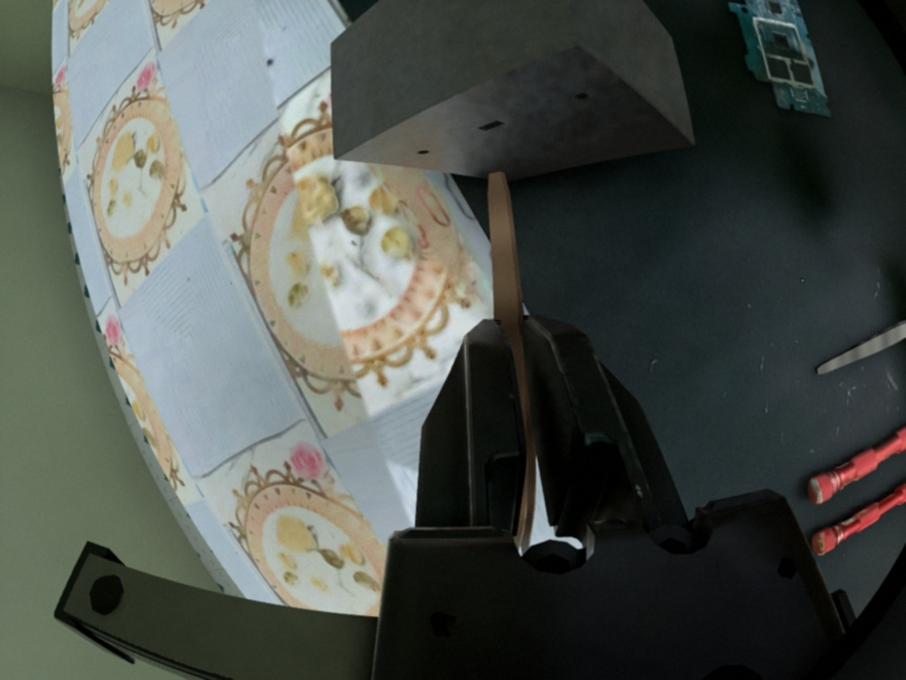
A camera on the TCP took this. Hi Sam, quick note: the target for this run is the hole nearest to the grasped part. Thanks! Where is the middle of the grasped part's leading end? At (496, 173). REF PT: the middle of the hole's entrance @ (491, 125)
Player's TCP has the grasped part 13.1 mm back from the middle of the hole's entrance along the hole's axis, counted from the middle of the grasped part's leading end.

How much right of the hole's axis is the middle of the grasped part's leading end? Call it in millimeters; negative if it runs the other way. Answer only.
0.1
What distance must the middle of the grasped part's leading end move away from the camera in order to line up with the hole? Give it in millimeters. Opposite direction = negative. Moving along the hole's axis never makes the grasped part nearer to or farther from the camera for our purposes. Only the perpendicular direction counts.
-0.9
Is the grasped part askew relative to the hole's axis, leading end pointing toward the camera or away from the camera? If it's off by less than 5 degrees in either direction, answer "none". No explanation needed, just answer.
none
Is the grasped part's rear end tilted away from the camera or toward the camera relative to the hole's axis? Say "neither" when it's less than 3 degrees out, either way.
neither
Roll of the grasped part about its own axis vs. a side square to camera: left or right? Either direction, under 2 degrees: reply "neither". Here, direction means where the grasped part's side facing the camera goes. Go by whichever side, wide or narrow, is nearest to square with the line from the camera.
Left
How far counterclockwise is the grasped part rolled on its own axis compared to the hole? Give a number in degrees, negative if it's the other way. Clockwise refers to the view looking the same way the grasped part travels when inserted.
-10
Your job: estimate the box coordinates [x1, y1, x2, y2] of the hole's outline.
[476, 120, 506, 130]
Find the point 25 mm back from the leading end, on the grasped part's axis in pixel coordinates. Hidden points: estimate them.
(505, 268)
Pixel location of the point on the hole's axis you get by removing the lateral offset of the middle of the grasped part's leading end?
(496, 172)
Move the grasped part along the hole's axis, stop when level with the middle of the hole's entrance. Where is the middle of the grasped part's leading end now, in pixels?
(491, 126)
